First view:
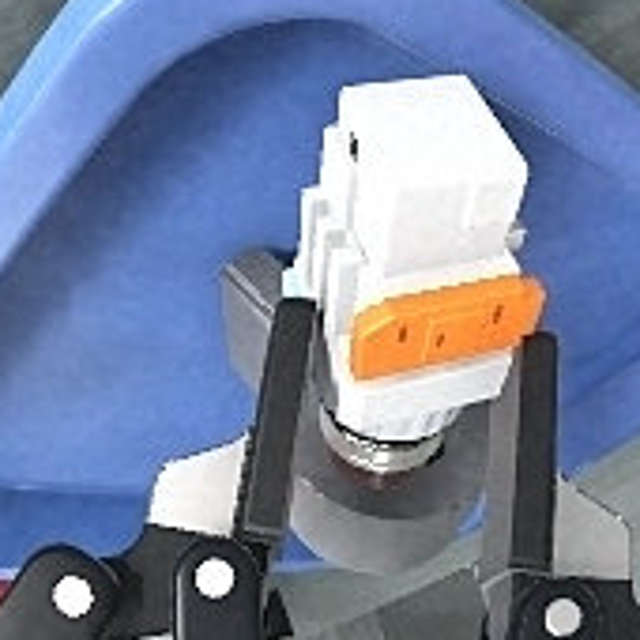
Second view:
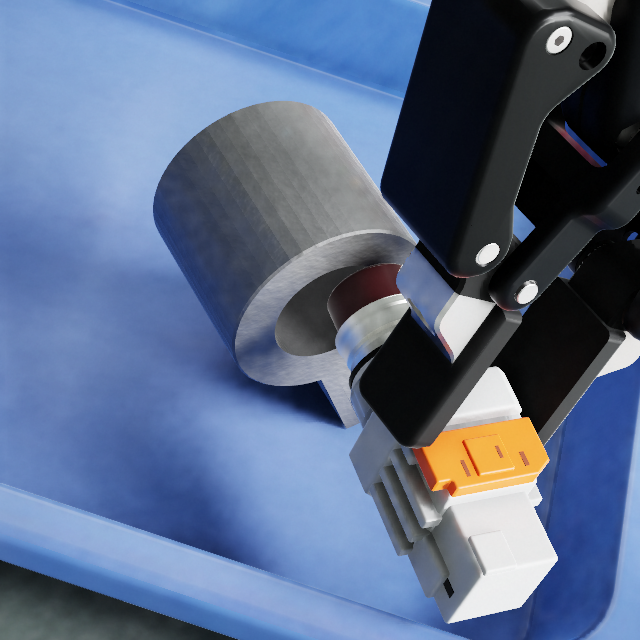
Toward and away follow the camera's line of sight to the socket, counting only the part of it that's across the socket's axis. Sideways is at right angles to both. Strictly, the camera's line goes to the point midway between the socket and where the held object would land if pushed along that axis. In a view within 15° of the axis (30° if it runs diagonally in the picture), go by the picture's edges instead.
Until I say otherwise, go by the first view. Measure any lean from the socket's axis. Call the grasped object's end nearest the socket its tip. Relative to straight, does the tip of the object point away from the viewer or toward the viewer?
toward

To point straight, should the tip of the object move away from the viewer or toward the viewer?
away

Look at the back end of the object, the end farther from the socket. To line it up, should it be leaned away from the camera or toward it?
Toward it

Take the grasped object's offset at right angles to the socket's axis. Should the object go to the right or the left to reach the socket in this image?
The right

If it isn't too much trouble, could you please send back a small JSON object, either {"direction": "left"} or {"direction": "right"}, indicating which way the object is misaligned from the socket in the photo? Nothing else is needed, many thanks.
{"direction": "left"}

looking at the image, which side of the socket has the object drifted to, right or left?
left

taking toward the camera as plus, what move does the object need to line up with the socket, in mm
-10.2 mm
